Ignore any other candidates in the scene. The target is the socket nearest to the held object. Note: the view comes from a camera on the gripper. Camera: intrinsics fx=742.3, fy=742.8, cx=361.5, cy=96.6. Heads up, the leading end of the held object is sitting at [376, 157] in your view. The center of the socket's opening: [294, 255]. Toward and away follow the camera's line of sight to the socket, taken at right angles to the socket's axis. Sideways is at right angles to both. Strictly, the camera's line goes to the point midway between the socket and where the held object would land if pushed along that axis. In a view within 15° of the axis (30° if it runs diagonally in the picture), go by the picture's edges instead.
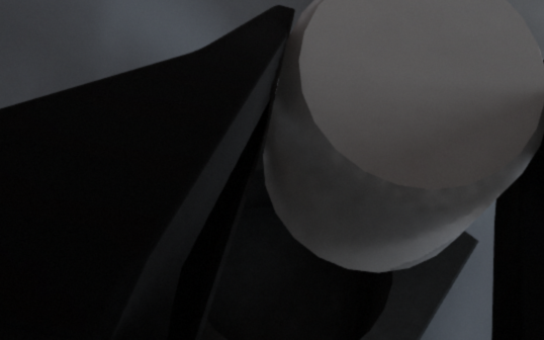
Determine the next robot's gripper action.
Swing the held object's top 14° farther from the camera, pivoting on its bottom. Shift the held object 4.5 mm left. Then push it straight in.

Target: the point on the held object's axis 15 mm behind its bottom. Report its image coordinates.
[398, 117]

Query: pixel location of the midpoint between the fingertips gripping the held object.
[403, 68]

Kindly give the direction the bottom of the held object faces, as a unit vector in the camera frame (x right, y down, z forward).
[-0.19, 0.46, 0.87]

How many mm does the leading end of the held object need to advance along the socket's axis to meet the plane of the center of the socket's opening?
38.5 mm

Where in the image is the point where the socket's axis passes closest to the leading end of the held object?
[351, 145]

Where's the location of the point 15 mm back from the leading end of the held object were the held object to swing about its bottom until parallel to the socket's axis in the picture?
[409, 100]

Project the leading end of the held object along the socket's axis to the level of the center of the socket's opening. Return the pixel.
[315, 265]
